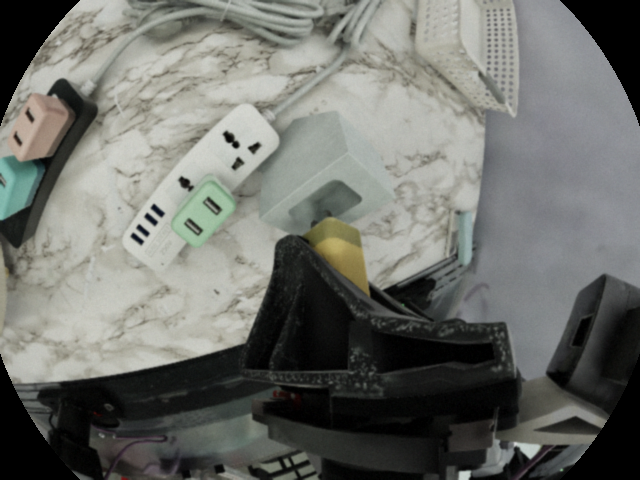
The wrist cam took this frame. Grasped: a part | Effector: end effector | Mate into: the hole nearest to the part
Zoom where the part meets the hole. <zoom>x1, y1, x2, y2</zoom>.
<zoom>250, 140, 400, 290</zoom>
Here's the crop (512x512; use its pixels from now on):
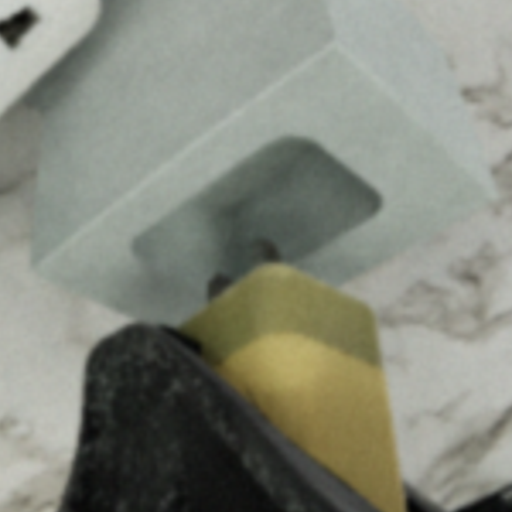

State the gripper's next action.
Roll the part 7 degrees clockwise, as seen from its tail end. Shift the part 2.9 mm to the right. Then guide it straight in.

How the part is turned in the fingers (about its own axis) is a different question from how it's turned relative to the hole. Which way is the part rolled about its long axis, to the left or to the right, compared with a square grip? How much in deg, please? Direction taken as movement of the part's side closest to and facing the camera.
8 degrees left
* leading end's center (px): (242, 260)
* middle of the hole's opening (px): (254, 226)
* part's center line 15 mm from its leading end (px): (247, 328)
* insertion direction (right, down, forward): [-0.08, -0.86, 0.51]
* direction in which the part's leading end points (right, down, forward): [-0.05, -0.85, 0.52]
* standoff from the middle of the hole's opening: 8.3 mm
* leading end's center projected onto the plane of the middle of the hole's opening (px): (239, 225)
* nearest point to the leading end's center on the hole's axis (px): (258, 260)
